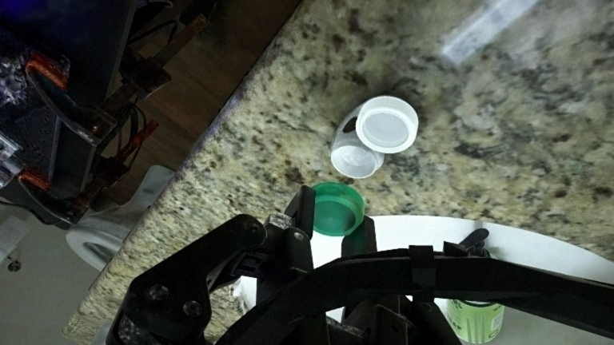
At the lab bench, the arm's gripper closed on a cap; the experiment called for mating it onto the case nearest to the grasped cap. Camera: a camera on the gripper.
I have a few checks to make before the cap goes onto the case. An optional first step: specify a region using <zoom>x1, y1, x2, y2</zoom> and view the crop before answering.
<zoom>260, 70, 420, 230</zoom>
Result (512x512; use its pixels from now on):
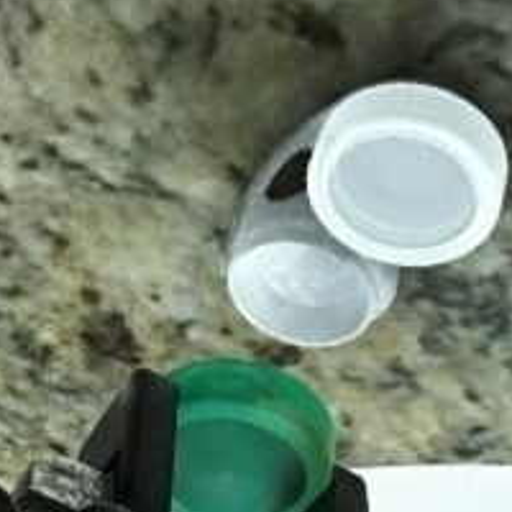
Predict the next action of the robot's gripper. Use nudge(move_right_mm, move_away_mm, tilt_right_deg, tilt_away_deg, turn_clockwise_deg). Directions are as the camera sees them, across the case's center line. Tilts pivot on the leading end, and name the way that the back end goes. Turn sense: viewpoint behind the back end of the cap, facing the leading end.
nudge(2.7, 5.6, -7, 5, 0)
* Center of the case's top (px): (299, 294)
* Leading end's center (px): (237, 428)
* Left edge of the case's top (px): (227, 270)
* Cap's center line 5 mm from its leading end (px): (233, 452)
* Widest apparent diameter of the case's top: 151 px
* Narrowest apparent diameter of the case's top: 105 px
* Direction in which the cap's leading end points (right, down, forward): [0.17, -0.67, 0.72]
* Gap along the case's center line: 37 mm
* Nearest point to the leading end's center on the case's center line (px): (246, 454)
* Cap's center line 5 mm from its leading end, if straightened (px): (228, 452)
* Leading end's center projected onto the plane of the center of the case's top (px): (292, 268)
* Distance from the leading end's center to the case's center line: 6 mm
